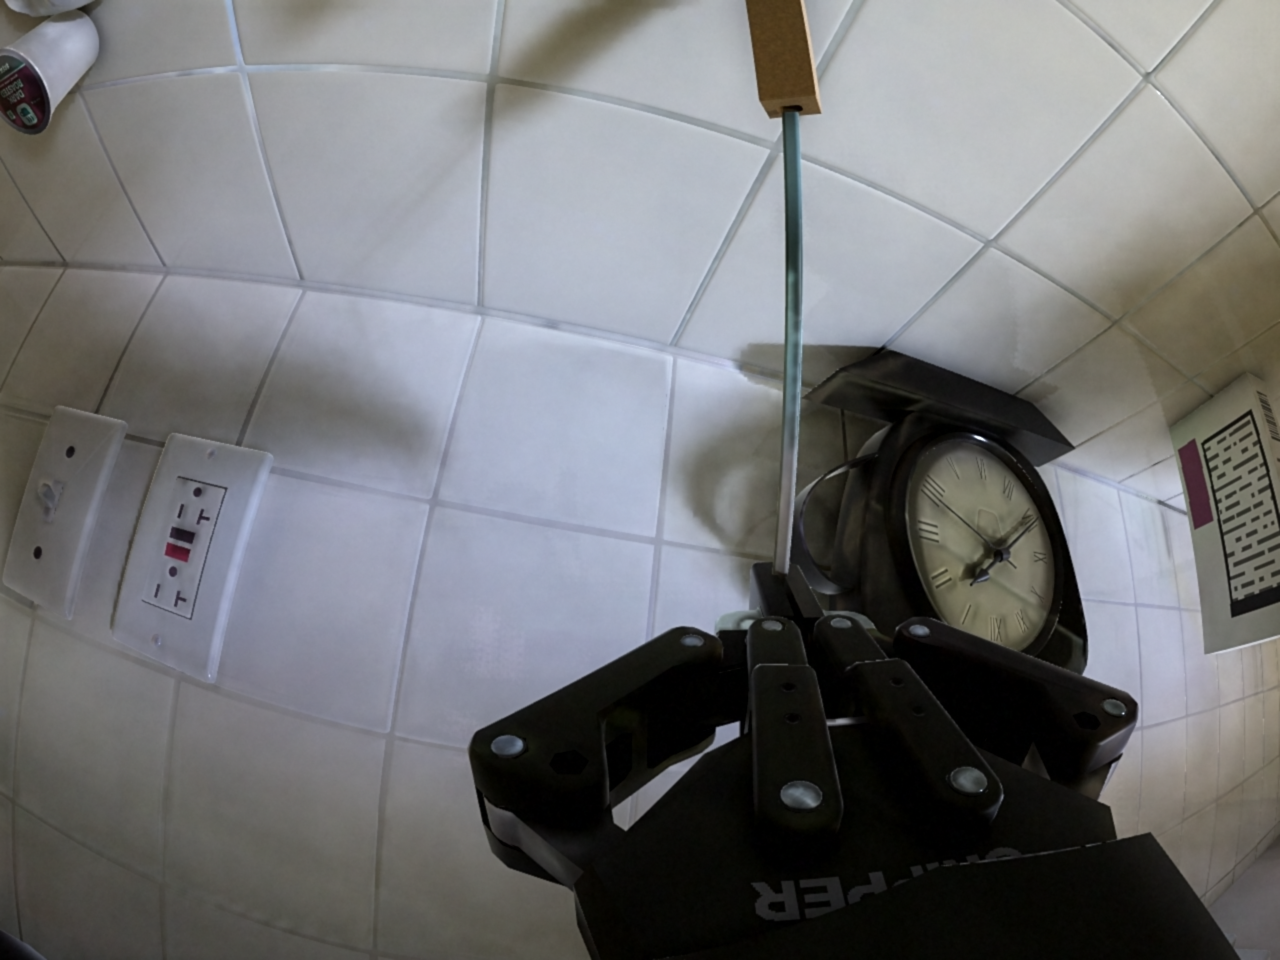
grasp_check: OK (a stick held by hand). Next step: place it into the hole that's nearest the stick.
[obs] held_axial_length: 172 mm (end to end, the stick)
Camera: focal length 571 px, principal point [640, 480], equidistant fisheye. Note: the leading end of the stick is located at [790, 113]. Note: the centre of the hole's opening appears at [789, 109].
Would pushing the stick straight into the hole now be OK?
Not yet. Swing the stick's tail end 4 deg to the right, pivoting on its leading end. Then slide it straight in.

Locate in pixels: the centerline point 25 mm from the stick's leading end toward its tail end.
[793, 201]

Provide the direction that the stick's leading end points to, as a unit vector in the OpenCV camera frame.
[0.00, -0.97, -0.24]

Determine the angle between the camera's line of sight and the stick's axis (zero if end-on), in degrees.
67

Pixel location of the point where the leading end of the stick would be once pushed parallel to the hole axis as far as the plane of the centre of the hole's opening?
[789, 108]

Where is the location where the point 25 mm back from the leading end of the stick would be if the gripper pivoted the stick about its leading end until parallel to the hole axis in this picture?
[799, 201]
